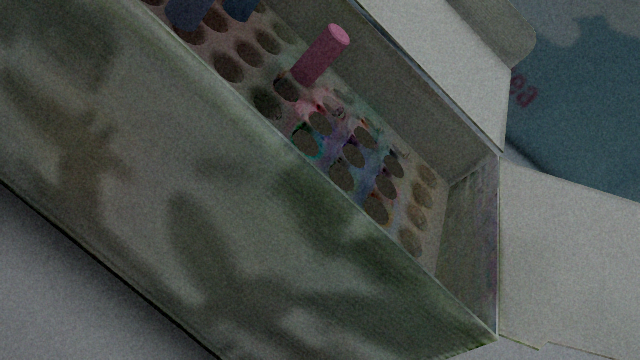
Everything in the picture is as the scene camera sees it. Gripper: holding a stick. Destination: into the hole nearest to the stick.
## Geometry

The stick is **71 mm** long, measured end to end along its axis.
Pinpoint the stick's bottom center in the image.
(180, 18)

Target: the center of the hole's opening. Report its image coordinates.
(188, 32)

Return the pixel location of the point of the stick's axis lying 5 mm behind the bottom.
(190, 3)

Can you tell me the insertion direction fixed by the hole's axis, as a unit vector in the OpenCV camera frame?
[-0.61, 0.52, 0.59]

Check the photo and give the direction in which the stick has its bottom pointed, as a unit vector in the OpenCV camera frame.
[-0.63, 0.52, 0.58]

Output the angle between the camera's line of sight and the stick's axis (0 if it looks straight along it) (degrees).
58 deg

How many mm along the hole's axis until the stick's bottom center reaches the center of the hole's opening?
2 mm

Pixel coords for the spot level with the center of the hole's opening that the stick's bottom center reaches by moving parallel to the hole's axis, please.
(177, 24)

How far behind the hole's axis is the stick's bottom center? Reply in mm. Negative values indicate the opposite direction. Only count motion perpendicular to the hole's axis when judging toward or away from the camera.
0

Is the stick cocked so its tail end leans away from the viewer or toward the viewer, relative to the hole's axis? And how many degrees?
0 deg

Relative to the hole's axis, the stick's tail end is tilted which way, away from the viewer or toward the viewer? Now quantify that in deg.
0 deg

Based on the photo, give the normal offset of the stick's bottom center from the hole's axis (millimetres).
3 mm
